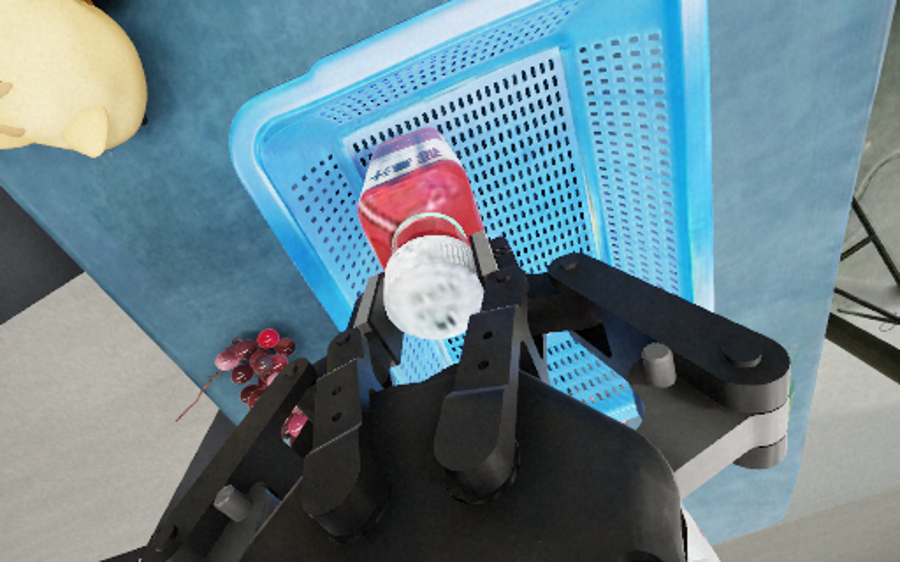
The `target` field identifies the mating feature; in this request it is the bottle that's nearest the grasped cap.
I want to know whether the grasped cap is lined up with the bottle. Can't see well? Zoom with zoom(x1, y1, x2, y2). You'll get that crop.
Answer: zoom(350, 170, 530, 350)
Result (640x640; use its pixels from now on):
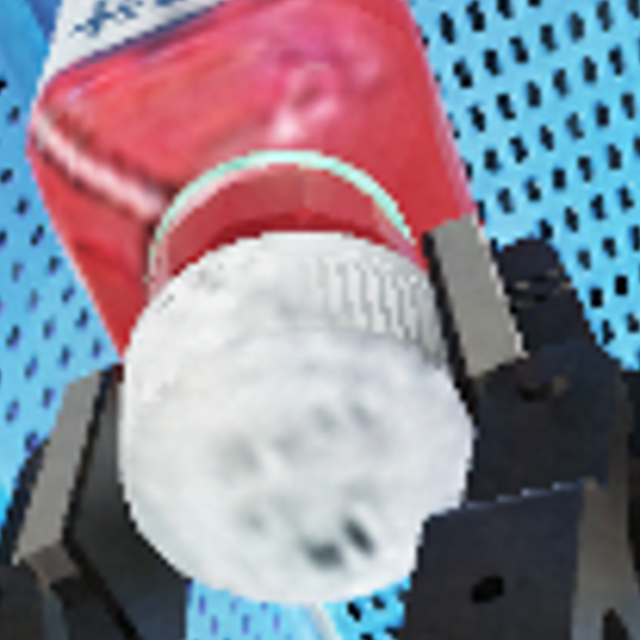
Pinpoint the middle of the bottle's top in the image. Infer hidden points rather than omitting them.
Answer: (294, 347)
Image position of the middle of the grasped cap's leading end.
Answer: (299, 383)
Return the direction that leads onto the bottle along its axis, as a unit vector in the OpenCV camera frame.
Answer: [-0.12, -0.48, 0.87]
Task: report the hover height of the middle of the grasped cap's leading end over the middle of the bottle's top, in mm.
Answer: 5 mm
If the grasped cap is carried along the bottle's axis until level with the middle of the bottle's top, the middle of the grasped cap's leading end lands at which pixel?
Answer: (296, 363)
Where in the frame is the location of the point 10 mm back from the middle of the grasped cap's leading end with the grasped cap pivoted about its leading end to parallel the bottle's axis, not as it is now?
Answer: (307, 427)
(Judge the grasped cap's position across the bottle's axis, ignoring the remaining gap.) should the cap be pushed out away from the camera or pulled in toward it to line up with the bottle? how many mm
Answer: pulled in toward the camera, 2 mm
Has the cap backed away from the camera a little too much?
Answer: Yes
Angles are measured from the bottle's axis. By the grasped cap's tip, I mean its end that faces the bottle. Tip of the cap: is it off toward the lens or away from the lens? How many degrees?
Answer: Toward the lens, 9°
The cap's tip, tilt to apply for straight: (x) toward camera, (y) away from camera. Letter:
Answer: y
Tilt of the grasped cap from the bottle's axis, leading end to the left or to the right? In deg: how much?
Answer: right, 3°
